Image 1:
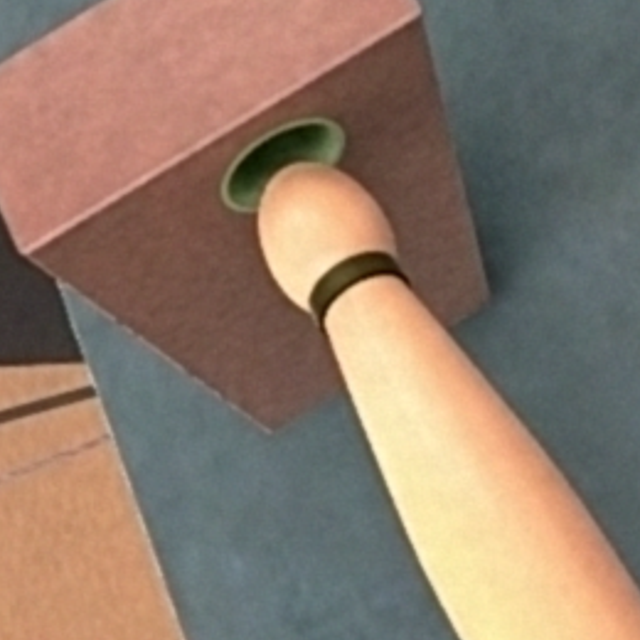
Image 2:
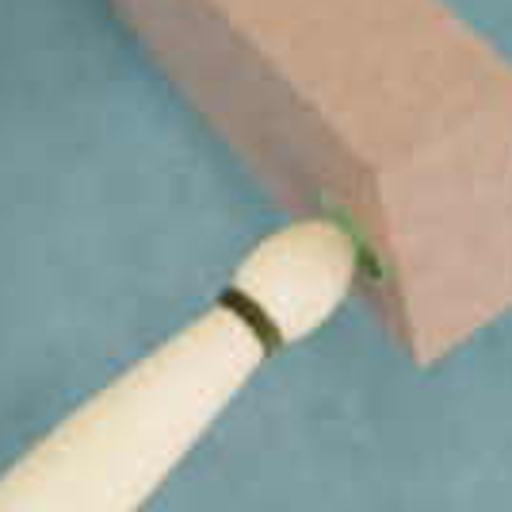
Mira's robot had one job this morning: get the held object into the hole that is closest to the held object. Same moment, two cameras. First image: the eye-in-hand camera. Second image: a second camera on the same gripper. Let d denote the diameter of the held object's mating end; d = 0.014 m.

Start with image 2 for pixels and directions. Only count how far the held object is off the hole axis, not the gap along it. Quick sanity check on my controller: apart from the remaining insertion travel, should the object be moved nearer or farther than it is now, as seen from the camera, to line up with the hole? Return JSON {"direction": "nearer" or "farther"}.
{"direction": "nearer"}
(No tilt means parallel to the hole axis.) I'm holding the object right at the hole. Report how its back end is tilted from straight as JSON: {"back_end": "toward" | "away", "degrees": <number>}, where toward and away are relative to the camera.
{"back_end": "toward", "degrees": 6}
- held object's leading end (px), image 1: (289, 178)
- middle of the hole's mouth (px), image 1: (284, 167)
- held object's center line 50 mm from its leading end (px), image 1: (504, 539)
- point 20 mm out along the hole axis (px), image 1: (366, 304)
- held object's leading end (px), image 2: (342, 233)
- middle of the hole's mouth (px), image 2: (353, 239)
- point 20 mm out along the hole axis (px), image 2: (239, 315)
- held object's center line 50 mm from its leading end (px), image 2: (88, 474)
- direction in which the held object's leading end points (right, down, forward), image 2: [0.70, -0.64, 0.31]
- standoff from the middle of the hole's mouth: 1 mm
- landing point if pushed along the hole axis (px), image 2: (346, 231)
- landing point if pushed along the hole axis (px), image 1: (286, 174)
